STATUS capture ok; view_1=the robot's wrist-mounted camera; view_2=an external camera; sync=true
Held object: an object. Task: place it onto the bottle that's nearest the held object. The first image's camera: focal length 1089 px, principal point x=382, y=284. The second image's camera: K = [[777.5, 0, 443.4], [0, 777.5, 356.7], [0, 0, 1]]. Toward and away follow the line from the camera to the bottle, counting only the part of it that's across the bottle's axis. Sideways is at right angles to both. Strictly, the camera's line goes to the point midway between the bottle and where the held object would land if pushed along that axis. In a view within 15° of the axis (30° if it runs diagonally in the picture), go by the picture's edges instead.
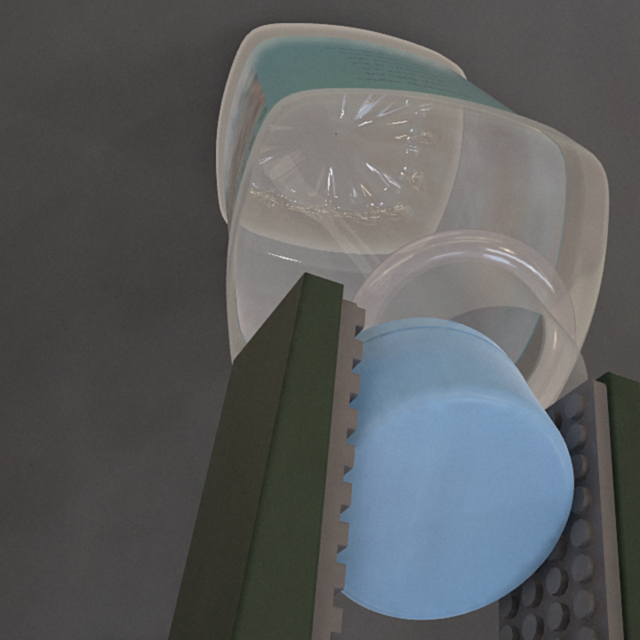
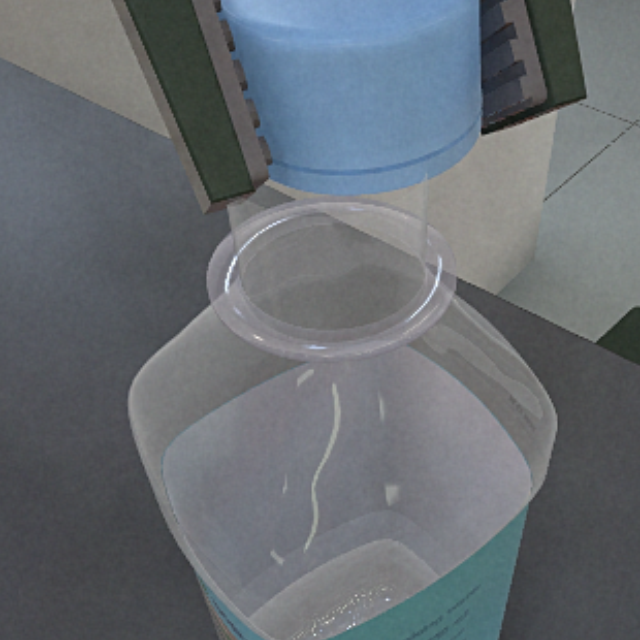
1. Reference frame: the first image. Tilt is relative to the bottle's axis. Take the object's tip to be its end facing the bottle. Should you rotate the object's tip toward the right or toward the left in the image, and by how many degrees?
Toward the right, 1.8°

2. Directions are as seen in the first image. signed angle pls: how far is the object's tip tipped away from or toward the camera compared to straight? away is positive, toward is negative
-4.3°

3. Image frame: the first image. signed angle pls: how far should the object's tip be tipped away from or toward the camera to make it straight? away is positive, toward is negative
+4.3°

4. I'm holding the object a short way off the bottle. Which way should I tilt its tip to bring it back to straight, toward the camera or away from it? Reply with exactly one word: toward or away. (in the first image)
away

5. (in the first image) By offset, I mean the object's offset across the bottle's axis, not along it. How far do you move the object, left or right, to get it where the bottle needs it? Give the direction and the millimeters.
11 mm right

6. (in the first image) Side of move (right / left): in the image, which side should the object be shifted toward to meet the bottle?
Right

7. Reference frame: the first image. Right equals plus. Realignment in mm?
11 mm
